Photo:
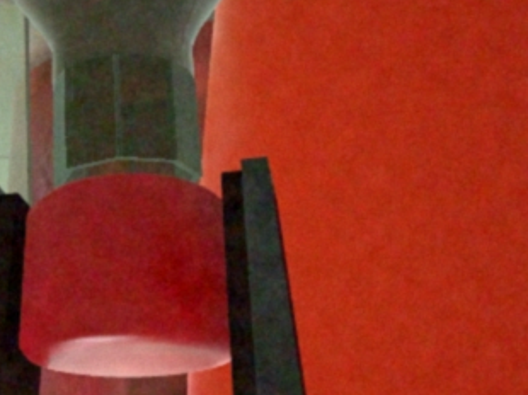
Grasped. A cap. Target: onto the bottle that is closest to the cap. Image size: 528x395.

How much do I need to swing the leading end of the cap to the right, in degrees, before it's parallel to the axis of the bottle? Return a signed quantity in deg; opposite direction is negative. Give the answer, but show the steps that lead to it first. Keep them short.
Leading end at [131, 209]
20 mm back along its center line: [131, 341]
If it were straight, that would be at [136, 342]
The difference has a component of 5.4 px to the left
At about 7.0 px/mm, that's 5.4 / 7.0 = 0.8 mm
Its back end leans asin(0.8 / 20) = 2° that way, so its leading end points to the right
Answer: -2

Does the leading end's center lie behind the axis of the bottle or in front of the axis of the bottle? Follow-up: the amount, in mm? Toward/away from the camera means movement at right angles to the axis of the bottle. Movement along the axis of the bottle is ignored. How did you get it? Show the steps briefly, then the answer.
Leading end at [131, 209], bottle at [127, 181]
Gap along the axis ≈ 9.4 mm
Pushed straight on, it lands at [128, 151]
Its miss has a component of 29.9 px toward the viewer
Scale that way ≈ 2.01 px/mm
Offset = 29.9 / 2.01 = 14.9 mm
Answer: 14.9 mm in front

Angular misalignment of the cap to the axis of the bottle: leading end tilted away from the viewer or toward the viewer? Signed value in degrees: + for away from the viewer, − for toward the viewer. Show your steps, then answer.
If it were straight, the cap would be seen about 73° from end-on
It's seen about 69° from end-on
Its back end leans 73 - 69 = 4° toward the viewer, so its leading end points away from the viewer
Answer: 4
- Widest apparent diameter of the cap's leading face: 199 px
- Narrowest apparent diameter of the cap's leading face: 72 px
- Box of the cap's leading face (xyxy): [31, 168, 230, 241]
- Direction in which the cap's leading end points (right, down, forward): [-0.01, -0.89, 0.45]
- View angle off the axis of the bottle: 72°
